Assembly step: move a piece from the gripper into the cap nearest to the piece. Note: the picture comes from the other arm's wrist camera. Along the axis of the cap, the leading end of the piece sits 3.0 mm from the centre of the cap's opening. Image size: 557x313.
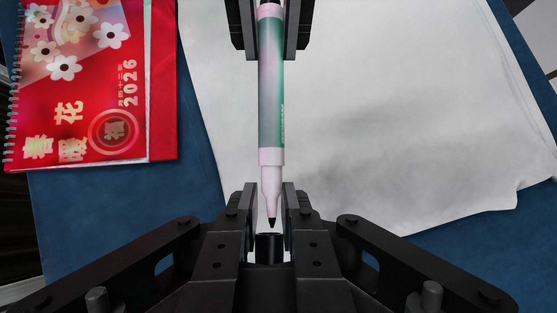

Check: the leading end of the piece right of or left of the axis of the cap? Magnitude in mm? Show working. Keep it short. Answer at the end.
Leading end at [272, 227], cap at [269, 233]
Gap along the axis ≈ 3.0 mm
Pushed straight in, it lands at [272, 233]
Its miss has a component of 2.8 px right
Scale that way ≈ 1.82 px/mm
Offset = 2.8 / 1.82 = 1.5 mm
Final answer: right, 1.5 mm

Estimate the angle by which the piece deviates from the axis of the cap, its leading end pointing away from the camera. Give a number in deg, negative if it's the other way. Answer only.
7

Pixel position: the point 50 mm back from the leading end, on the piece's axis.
[271, 137]

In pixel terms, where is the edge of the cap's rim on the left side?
[258, 233]

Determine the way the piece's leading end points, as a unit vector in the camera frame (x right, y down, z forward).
[0.01, 1.00, -0.06]

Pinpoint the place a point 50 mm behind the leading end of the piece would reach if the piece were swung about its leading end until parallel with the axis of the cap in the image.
[271, 139]
